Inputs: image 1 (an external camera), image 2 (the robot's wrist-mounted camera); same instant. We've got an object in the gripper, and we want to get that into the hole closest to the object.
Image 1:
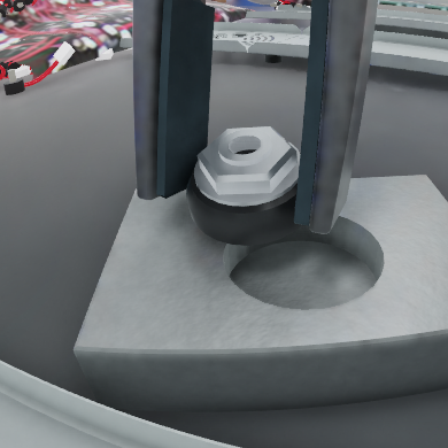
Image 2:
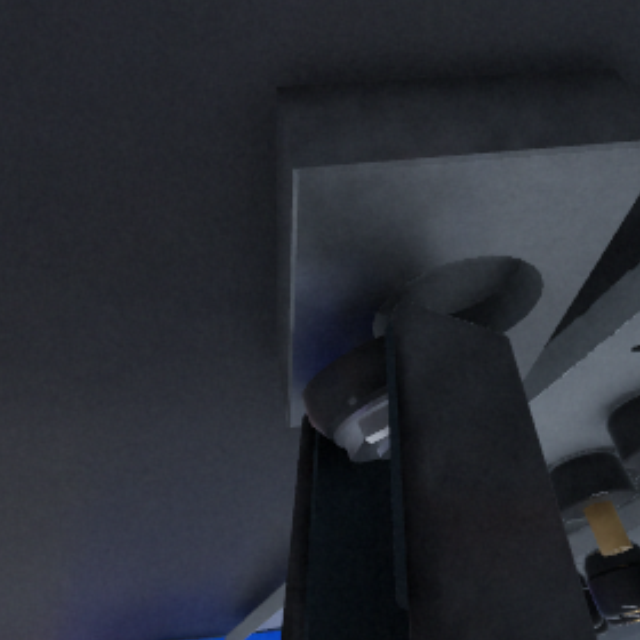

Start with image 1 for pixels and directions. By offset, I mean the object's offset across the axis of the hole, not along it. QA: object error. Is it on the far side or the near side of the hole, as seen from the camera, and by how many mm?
Far side, 15.6 mm
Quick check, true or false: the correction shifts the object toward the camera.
True
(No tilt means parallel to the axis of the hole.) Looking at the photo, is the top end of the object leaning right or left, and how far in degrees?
Left, 4°
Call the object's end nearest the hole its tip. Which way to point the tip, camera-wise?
Toward the camera.
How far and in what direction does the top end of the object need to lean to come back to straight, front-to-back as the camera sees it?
13° away from the camera
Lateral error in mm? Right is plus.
-11.2 mm
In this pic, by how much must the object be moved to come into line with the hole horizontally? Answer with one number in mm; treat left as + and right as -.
-11.2 mm
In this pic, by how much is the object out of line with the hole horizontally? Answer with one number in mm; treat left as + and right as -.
+11.2 mm
